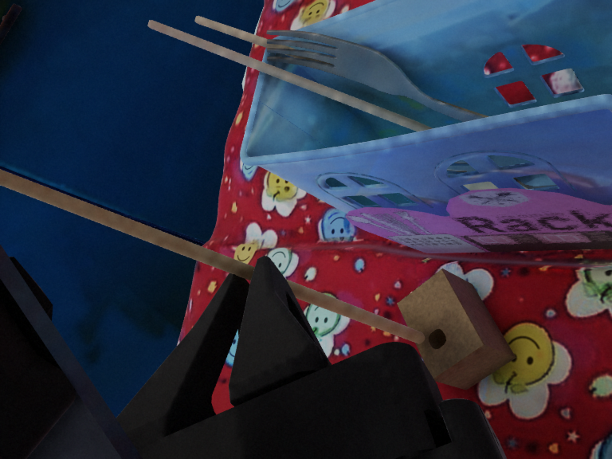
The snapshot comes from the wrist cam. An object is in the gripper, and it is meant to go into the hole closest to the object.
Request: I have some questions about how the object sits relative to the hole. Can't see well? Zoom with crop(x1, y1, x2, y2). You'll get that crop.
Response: crop(370, 290, 470, 390)
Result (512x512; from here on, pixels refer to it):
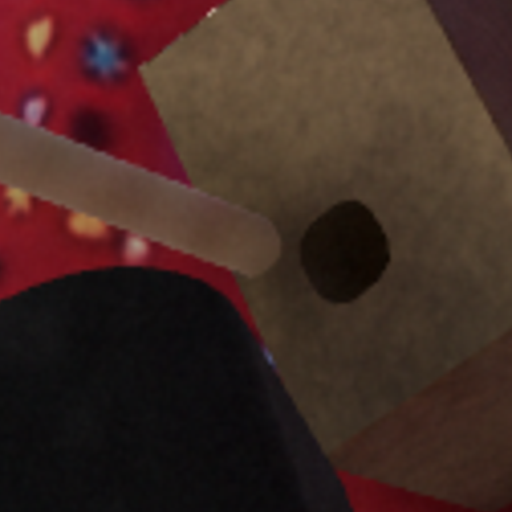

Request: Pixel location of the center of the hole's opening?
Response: (344, 252)

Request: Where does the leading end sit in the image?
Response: (260, 247)

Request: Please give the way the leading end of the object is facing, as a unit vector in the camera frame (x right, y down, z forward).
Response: [0.68, 0.34, 0.65]

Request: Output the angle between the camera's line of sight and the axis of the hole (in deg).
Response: 34 degrees

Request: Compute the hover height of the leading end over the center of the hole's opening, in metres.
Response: 0.0021 m

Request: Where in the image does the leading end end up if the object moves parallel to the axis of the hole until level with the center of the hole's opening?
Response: (273, 252)

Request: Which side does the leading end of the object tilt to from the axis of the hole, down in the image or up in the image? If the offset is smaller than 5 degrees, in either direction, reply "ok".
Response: ok

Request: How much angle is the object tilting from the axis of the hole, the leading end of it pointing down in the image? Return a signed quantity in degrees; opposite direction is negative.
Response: 1

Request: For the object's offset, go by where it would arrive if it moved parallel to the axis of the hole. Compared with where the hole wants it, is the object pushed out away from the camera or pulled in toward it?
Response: Pushed out

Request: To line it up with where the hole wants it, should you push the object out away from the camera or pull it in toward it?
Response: Pull in

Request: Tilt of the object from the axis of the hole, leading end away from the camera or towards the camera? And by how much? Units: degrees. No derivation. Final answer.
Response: 0 degrees
